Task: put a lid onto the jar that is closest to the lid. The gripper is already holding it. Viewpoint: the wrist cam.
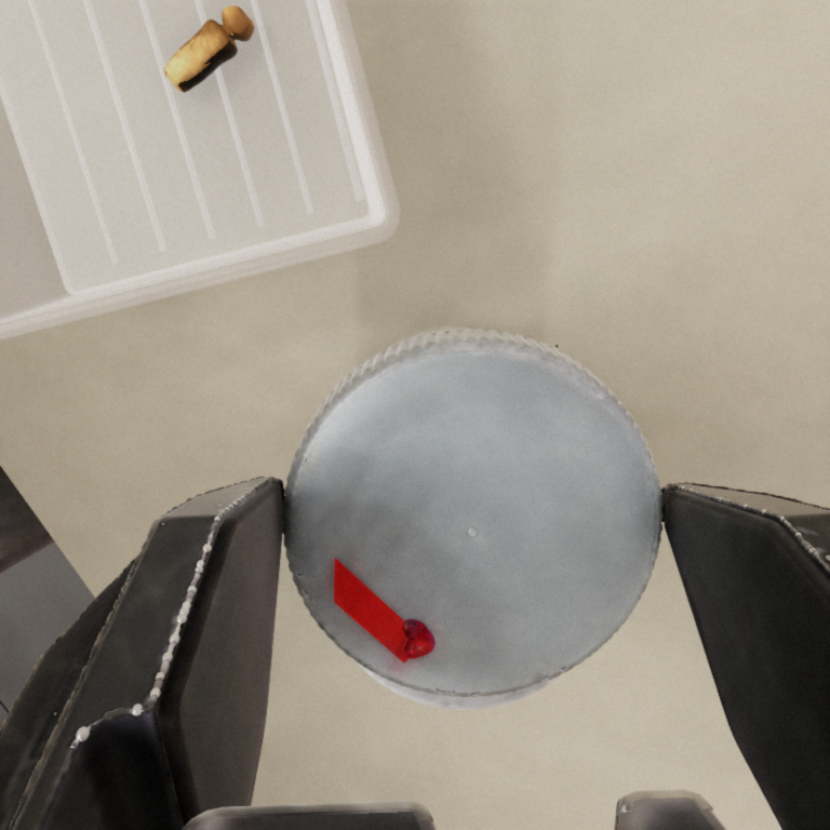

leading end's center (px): (468,507)
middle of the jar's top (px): (469,578)
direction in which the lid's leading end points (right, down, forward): [0.01, -0.22, 0.97]
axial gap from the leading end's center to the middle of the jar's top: 1.4 mm
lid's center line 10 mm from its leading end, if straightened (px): (473,532)

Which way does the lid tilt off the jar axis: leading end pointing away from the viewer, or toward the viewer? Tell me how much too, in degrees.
toward, 0.8°

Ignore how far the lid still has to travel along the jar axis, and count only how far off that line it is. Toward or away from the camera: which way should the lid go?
Away from the camera

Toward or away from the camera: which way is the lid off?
Toward the camera
